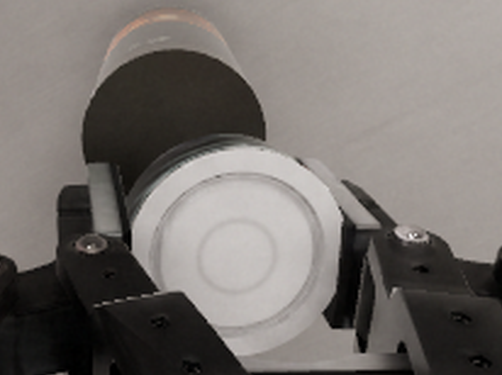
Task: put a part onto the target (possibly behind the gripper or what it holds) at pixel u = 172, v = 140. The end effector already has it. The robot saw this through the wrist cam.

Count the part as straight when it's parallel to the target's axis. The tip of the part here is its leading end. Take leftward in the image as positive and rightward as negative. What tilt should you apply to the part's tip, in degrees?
-9.6°
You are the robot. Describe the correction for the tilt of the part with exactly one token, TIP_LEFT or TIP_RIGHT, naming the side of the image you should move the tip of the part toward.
TIP_RIGHT
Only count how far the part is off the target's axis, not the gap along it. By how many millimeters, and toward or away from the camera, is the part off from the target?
14.6 mm away from the camera.
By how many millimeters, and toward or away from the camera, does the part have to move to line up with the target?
14.6 mm toward the camera.
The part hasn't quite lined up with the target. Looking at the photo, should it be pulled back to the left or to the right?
It should be pulled back to the left.
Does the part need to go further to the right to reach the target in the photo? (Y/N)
N
